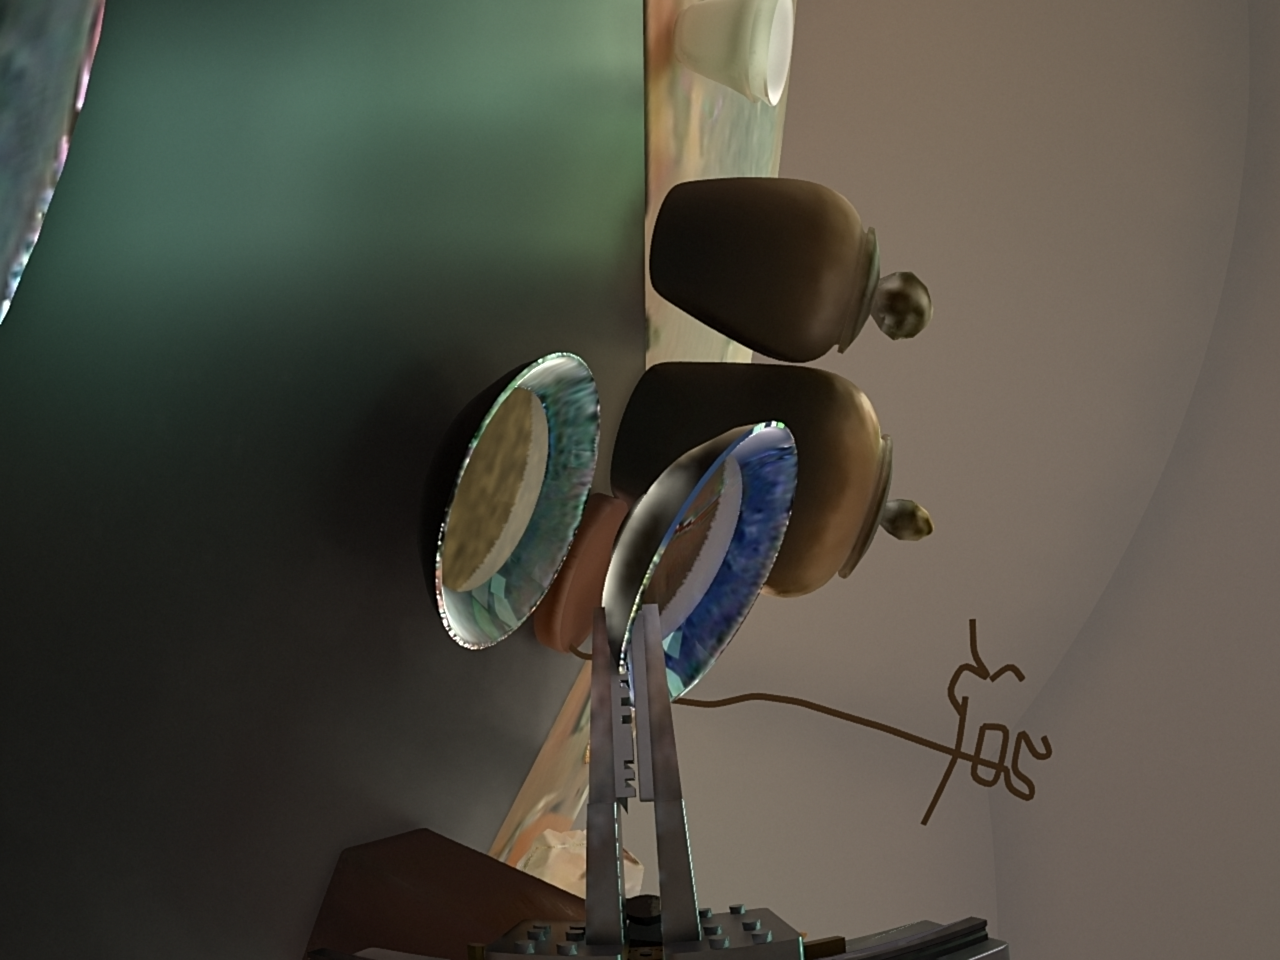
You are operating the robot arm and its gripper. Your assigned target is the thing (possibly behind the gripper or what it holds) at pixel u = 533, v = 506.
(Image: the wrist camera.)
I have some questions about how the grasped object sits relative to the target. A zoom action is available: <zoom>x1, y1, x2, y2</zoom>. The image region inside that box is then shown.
<zoom>370, 170, 940, 740</zoom>
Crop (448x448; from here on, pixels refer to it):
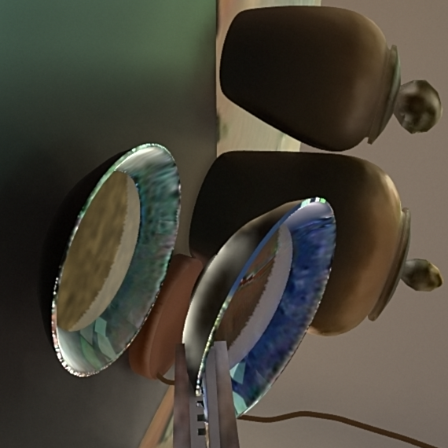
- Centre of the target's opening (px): x=128, y=264
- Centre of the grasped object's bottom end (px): x=215, y=286
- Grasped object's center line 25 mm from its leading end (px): x=273, y=315
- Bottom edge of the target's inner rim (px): x=91, y=371
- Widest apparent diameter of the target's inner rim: 231 px
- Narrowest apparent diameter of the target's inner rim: 96 px
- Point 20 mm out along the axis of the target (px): x=180, y=283
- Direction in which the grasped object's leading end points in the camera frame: [-0.78, -0.36, 0.50]
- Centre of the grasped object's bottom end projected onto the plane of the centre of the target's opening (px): x=146, y=261
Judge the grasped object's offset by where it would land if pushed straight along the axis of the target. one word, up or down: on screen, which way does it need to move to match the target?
down
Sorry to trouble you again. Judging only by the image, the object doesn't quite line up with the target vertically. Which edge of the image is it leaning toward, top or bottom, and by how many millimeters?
Top, 3.2 mm
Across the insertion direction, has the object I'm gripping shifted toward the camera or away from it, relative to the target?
It has shifted away from the camera.
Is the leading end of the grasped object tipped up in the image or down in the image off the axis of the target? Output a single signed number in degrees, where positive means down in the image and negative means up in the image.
-7
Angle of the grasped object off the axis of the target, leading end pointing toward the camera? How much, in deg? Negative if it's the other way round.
-16
